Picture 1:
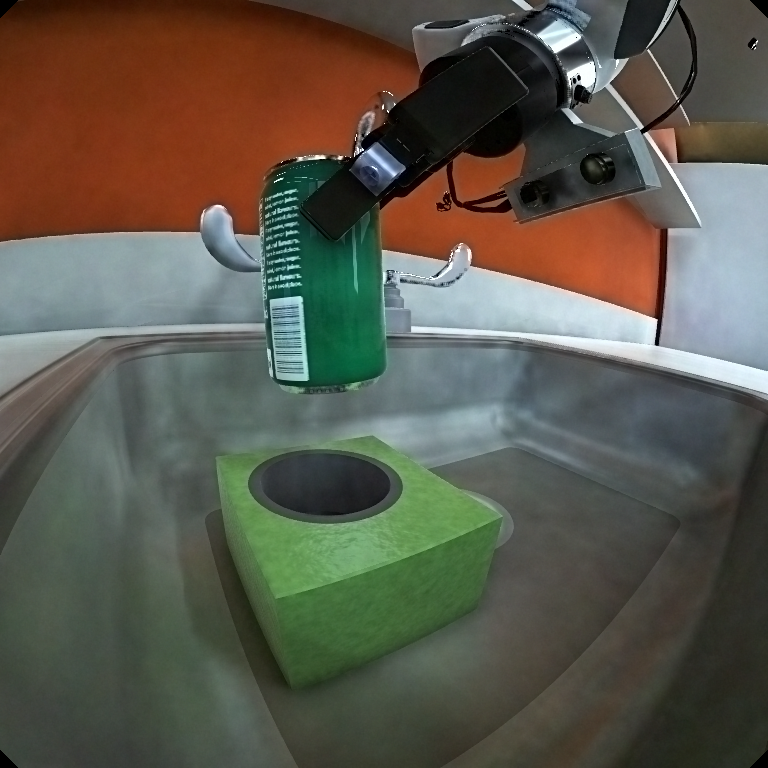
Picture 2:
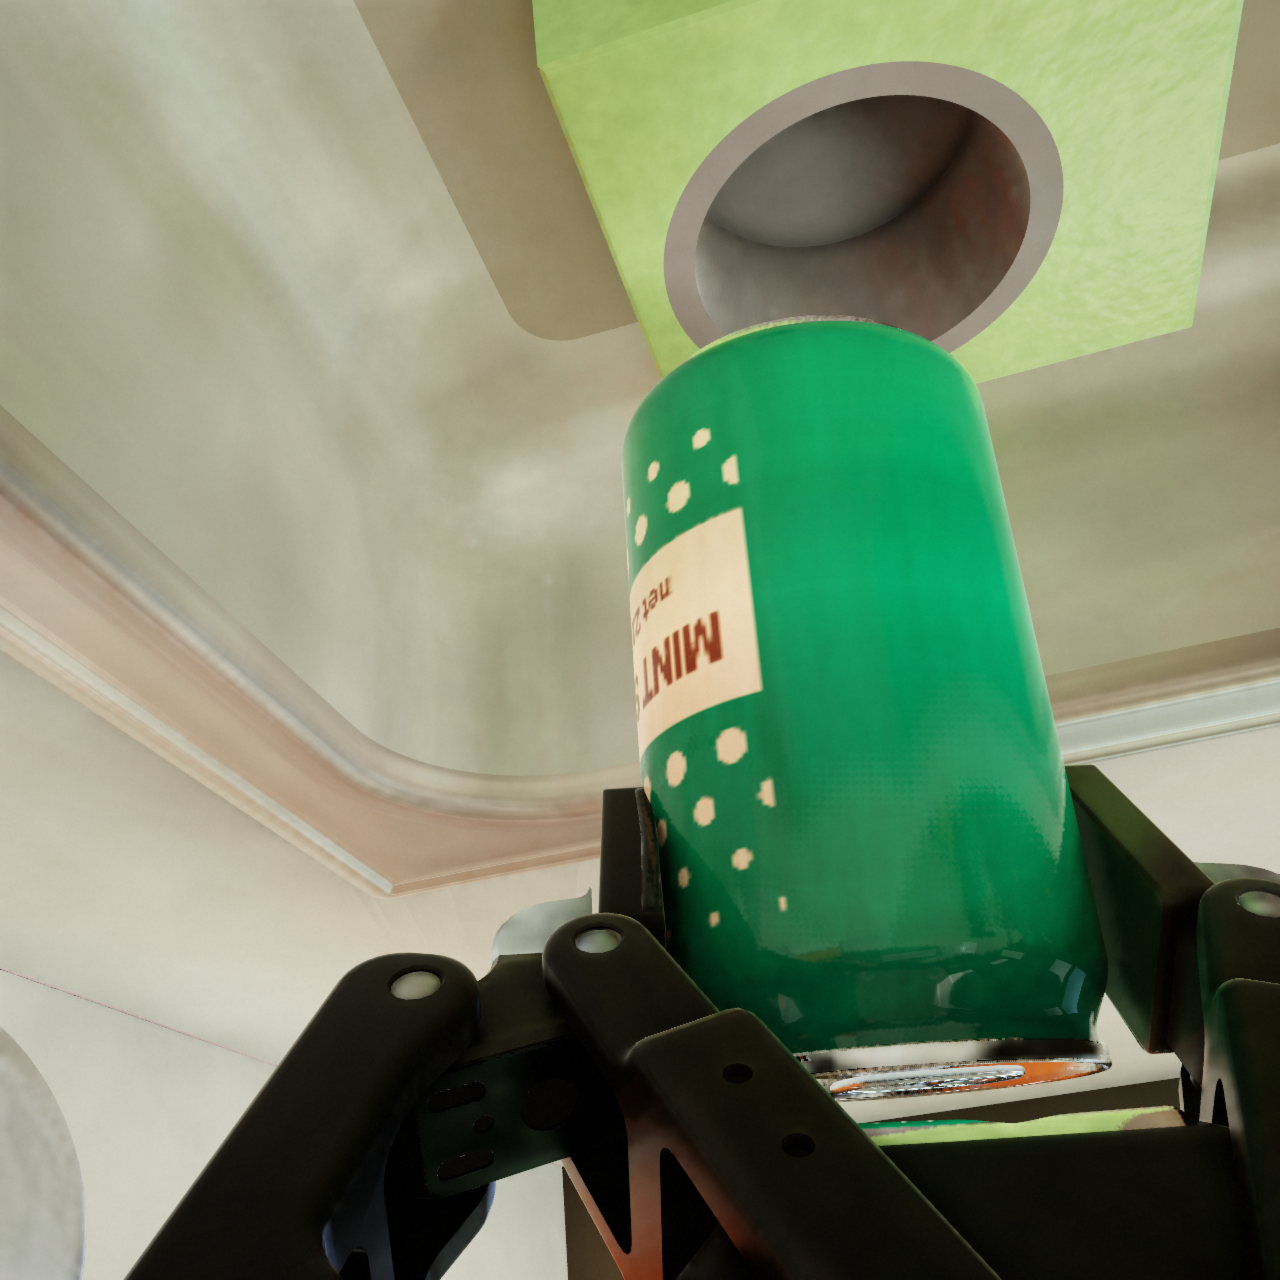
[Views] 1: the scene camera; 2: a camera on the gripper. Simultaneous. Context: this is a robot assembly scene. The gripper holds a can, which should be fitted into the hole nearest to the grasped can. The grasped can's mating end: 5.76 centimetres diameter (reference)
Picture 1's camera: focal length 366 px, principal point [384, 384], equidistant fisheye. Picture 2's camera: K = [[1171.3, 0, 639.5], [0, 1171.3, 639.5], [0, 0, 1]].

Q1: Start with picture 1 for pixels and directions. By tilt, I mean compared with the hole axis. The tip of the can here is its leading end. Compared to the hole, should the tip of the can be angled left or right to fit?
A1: Left.
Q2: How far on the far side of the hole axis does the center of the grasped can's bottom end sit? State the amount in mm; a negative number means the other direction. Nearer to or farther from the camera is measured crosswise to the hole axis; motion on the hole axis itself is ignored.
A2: 20.1
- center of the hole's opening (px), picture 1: [325, 479]
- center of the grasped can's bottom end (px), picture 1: [329, 382]
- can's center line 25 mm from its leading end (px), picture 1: [325, 331]
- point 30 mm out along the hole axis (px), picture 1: [326, 420]
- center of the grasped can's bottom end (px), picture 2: [794, 412]
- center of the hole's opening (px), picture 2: [860, 248]
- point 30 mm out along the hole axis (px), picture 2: [894, 365]
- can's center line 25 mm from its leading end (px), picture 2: [813, 545]
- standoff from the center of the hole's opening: 42.5 mm
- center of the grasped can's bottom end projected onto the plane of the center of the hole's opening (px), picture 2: [756, 238]
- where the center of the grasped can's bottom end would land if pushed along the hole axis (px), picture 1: [327, 461]
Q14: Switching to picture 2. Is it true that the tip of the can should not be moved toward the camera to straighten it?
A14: Yes
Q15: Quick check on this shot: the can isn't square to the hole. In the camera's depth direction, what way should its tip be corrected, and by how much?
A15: Away from the camera, 5.8°
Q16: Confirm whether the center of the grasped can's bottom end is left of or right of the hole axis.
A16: left
